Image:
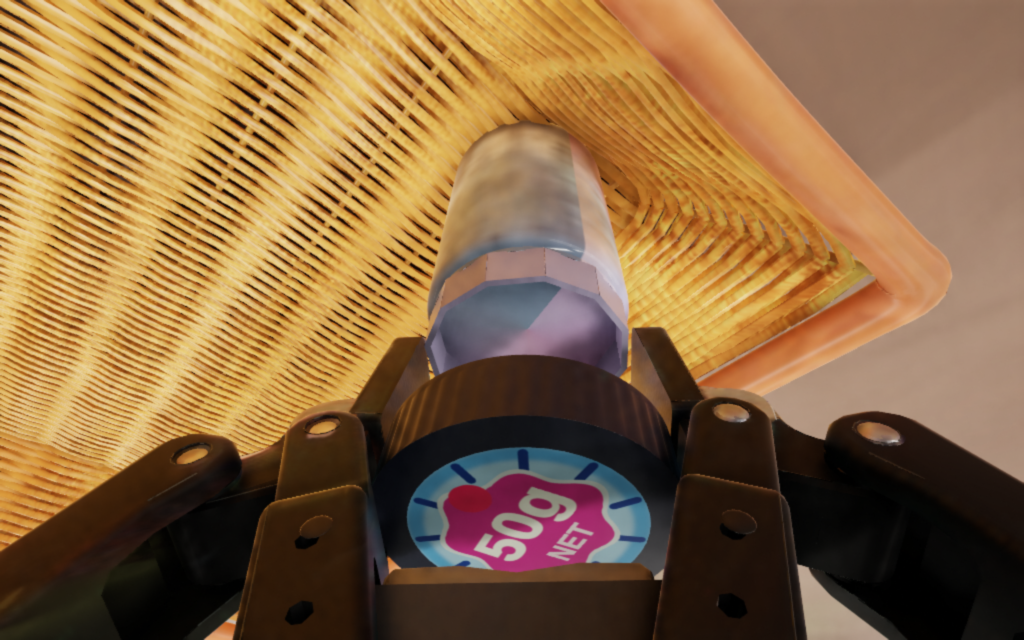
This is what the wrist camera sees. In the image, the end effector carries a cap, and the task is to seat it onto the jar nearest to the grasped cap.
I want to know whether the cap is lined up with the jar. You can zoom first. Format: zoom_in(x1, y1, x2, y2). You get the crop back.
zoom_in(310, 140, 740, 570)
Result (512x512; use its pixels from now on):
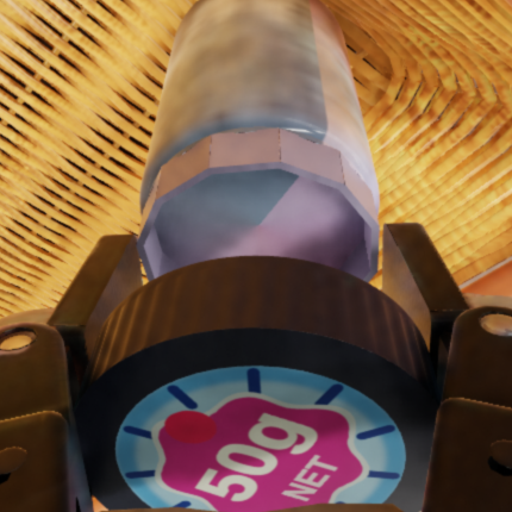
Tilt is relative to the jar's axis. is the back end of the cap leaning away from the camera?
no
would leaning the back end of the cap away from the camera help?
yes
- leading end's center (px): [259, 385]
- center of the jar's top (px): [258, 258]
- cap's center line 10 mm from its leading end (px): [258, 441]
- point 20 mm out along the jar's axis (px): [258, 347]
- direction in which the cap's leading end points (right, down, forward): [0.04, -0.56, 0.82]
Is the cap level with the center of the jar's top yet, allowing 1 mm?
no
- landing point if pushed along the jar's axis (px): [259, 259]
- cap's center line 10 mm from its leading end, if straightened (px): [259, 447]
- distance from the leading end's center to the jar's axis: 0.3 mm
